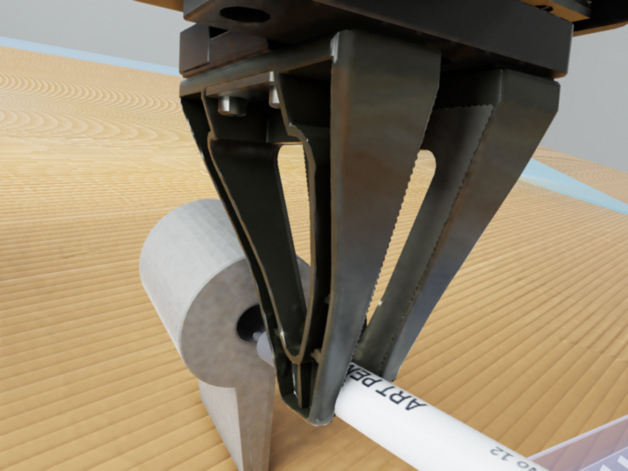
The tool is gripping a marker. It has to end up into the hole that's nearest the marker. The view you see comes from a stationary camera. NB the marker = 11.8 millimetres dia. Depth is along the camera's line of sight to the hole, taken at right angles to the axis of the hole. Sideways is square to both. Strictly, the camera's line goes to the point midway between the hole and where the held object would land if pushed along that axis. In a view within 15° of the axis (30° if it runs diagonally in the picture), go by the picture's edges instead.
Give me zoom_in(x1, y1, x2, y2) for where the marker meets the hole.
zoom_in(200, 280, 310, 390)
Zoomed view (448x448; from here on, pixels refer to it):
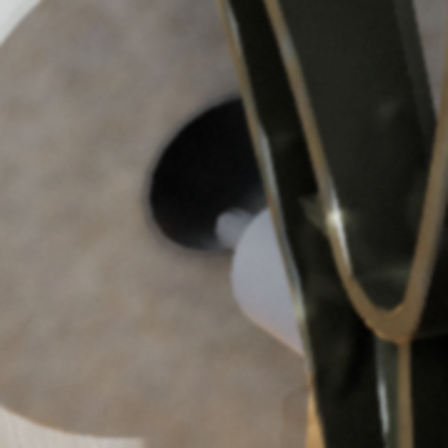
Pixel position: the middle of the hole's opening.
(231, 174)
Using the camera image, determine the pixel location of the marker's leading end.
(226, 222)
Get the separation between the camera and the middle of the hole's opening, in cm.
14.6 cm
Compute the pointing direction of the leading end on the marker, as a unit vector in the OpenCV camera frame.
[-0.56, -0.12, 0.82]
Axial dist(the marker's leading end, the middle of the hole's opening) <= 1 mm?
yes
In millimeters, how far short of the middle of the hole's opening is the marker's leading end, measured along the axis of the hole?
0.7 mm
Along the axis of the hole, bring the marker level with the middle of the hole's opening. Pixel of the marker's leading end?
(222, 217)
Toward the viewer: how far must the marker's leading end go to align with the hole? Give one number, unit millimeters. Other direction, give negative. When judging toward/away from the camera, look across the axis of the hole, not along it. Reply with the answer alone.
2.6
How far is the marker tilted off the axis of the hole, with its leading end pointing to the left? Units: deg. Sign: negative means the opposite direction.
10.6
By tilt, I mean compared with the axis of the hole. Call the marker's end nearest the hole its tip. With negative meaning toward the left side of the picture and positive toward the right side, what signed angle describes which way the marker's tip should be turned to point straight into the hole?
+10.6°
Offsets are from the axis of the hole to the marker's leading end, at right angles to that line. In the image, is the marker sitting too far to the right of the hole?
No
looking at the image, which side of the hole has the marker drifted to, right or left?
left
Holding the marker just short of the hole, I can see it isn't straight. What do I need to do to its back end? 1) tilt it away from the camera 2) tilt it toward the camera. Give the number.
1
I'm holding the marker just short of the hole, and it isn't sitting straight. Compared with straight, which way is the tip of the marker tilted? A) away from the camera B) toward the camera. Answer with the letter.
A
